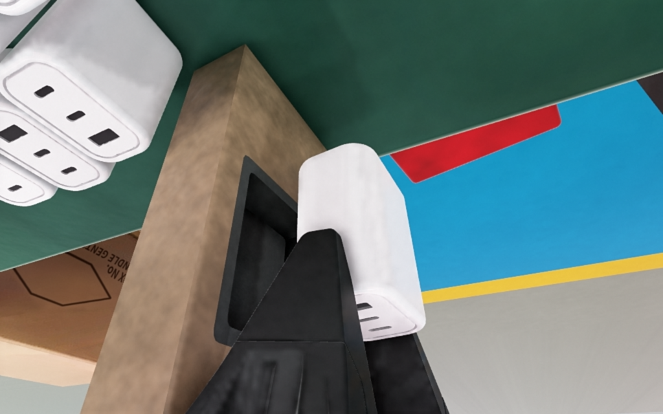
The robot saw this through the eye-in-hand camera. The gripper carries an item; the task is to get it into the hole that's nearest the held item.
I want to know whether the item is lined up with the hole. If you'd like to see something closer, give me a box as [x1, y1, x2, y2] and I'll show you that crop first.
[190, 70, 500, 380]
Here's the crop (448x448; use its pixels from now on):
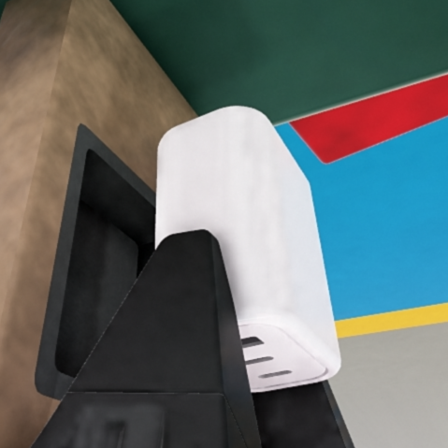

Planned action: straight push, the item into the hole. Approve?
Not yet. Move the item 2 mm to the near side. Then slide it straight in.

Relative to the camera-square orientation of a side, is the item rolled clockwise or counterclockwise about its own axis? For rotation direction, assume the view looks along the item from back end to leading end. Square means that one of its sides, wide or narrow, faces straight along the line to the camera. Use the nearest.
clockwise
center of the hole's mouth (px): (133, 284)
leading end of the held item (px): (190, 268)
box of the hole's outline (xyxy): [52, 145, 182, 419]
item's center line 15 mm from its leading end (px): (245, 252)
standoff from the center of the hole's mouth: 15 mm
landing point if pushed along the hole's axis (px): (137, 281)
